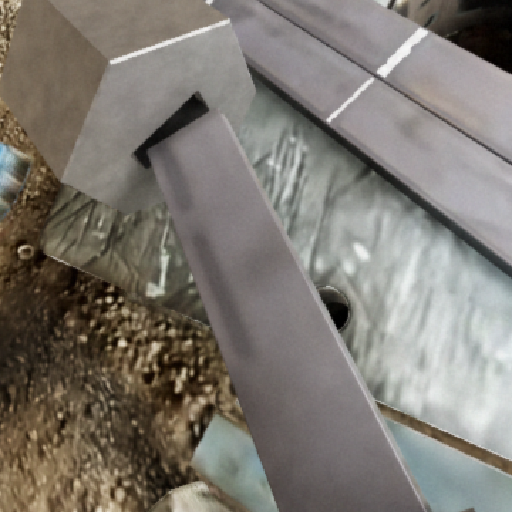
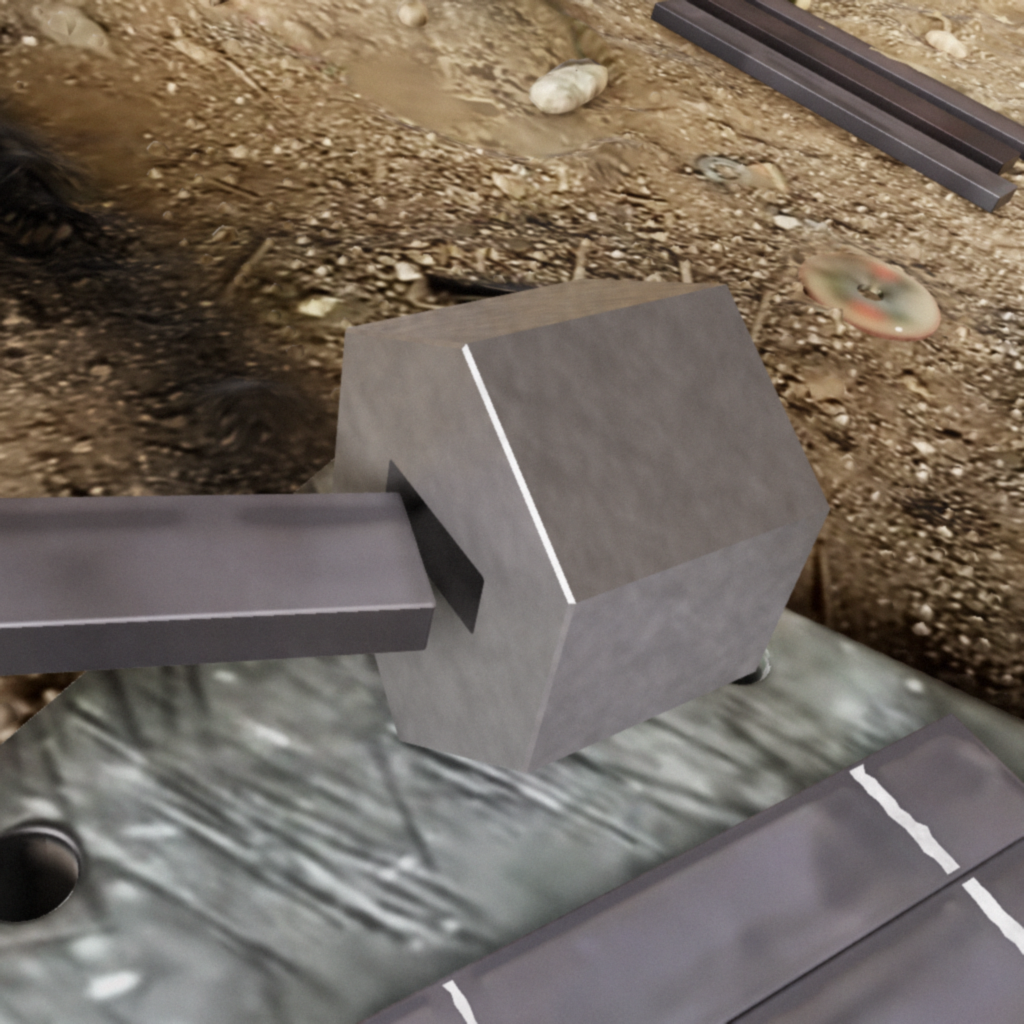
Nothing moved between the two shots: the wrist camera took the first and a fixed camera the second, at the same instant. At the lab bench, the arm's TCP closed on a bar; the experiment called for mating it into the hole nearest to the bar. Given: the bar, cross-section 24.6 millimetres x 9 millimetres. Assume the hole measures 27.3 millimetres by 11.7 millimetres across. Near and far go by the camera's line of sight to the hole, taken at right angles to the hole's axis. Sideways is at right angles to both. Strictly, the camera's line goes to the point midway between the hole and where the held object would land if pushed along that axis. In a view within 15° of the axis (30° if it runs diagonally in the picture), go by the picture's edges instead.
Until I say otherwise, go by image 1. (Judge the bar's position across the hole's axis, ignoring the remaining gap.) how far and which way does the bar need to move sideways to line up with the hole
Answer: 2.7 mm left

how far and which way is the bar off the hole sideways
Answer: 2.7 mm right
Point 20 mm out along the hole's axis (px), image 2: (304, 584)
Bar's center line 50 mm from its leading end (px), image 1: (257, 293)
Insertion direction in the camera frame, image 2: [0.83, -0.26, 0.49]
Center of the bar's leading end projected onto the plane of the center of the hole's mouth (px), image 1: (178, 126)

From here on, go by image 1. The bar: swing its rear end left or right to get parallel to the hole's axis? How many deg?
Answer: Right, 17 degrees
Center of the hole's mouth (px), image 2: (430, 544)

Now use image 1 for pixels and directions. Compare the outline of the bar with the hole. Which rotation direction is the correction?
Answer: Clockwise

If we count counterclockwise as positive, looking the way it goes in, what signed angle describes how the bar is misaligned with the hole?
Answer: 3°
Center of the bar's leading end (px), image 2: (413, 568)
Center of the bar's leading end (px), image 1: (187, 135)
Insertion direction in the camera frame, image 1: [-0.60, -0.65, 0.47]
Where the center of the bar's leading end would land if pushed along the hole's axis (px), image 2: (439, 560)
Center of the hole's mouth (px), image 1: (171, 131)
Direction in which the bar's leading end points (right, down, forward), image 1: [-0.34, -0.81, 0.49]

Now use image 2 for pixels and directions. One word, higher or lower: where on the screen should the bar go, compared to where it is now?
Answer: higher

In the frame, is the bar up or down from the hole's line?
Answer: It's down from the line in the frame.

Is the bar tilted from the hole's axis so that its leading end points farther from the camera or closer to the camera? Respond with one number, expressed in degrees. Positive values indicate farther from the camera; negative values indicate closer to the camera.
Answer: -9
